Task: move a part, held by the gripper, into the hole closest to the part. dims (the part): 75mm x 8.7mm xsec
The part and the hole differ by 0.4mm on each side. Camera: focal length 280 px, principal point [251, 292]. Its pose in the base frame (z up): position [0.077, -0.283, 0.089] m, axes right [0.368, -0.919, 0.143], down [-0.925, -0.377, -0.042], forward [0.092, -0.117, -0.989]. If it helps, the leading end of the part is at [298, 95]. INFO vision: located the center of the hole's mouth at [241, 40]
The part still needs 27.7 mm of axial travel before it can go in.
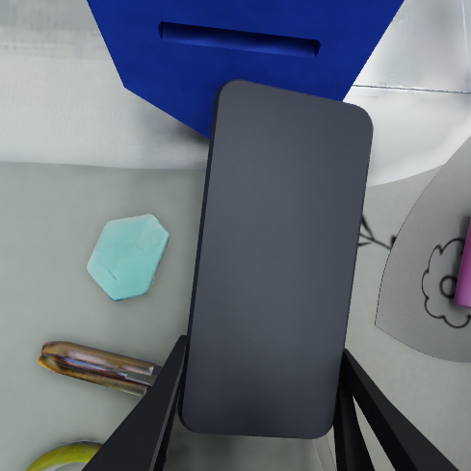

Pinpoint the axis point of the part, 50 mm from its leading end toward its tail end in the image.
[284, 203]

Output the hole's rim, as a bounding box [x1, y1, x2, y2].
[157, 22, 319, 56]

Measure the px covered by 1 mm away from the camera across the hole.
2.0

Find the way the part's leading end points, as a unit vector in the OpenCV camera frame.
[0.12, -0.99, -0.03]

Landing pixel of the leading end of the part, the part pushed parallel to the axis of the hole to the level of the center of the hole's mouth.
[298, 38]

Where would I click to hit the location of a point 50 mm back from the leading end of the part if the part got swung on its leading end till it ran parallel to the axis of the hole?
[298, 202]

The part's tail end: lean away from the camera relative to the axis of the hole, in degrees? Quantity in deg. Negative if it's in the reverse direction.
+4

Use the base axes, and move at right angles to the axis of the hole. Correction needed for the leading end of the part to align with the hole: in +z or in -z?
-z

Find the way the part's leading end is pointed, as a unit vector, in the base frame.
[0.96, 0.26, 0.09]

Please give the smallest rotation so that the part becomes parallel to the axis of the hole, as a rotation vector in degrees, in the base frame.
[-2, 5, 6]

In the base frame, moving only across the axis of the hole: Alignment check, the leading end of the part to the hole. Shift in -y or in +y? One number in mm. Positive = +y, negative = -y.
+24.2
